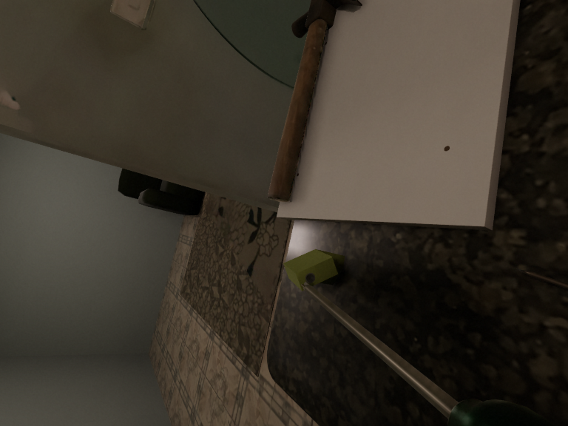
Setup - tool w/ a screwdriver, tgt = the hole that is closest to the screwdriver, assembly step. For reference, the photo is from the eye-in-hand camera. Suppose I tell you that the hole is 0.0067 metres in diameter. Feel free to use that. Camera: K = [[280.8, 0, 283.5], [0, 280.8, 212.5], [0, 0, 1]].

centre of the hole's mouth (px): (310, 278)
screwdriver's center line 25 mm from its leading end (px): (316, 295)
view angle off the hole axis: 26 deg
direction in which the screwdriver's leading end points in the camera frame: [-0.26, -0.03, 0.96]
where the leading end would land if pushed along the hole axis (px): (300, 282)

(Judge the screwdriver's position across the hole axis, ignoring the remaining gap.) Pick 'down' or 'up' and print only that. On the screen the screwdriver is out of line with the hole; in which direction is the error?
down
